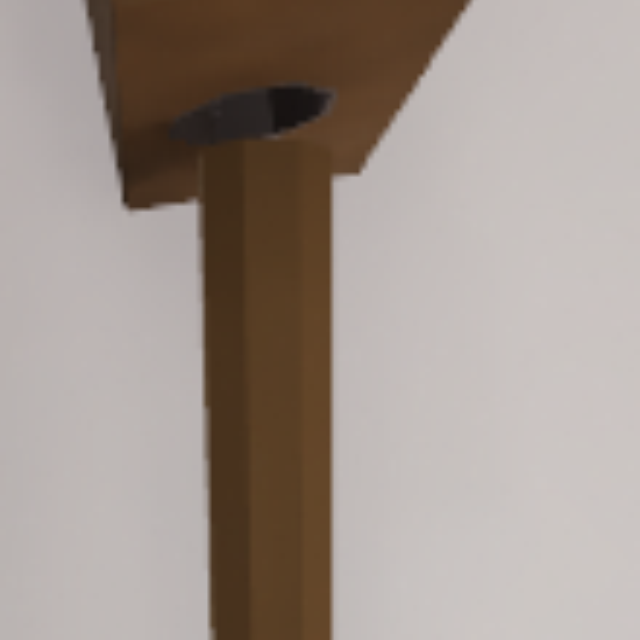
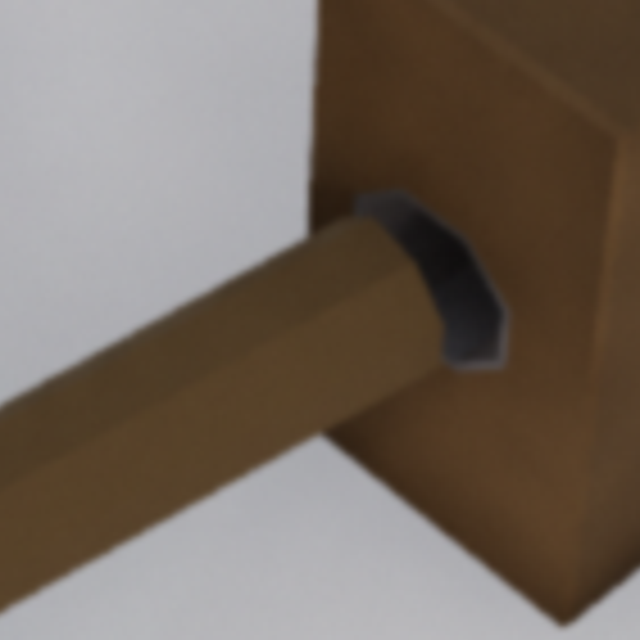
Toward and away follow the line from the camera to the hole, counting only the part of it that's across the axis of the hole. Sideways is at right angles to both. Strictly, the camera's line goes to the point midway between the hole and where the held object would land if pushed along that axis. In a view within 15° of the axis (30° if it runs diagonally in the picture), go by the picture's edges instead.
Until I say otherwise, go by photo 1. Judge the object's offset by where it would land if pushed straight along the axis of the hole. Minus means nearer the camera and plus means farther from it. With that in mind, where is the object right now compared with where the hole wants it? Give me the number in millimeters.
-1.6 mm
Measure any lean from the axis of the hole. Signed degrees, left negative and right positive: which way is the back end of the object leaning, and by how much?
-9°
